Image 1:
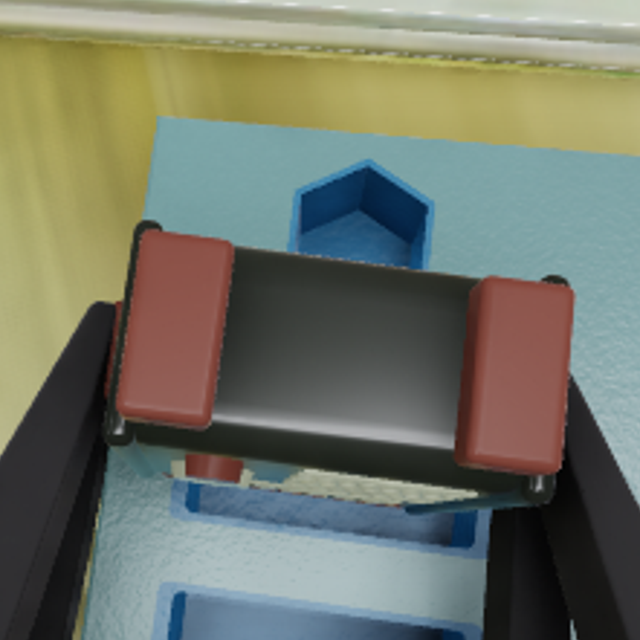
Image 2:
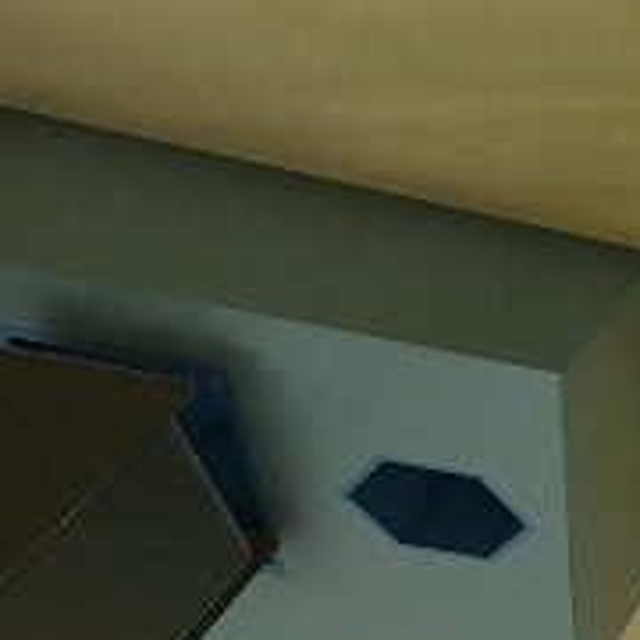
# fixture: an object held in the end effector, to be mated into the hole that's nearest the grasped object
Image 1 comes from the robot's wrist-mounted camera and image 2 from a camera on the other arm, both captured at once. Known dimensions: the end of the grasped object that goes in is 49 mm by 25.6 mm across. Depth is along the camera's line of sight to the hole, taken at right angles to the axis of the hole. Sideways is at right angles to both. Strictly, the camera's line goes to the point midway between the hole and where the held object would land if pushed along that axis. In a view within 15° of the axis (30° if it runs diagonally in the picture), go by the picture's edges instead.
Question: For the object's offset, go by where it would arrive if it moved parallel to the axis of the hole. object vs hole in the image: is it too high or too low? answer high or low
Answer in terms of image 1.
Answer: high

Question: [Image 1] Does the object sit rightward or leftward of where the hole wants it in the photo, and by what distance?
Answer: Leftward, 8.4 mm

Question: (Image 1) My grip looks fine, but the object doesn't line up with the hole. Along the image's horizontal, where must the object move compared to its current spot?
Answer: To the right of it.

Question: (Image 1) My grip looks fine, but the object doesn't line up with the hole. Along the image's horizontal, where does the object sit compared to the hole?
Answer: To the left of it.

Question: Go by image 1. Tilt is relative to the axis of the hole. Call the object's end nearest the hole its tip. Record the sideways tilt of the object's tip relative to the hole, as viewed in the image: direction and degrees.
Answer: Left, 6°

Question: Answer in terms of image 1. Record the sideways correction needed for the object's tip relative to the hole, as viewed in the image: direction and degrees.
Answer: Right, 6°

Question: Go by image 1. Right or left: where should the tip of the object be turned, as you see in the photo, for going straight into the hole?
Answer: right
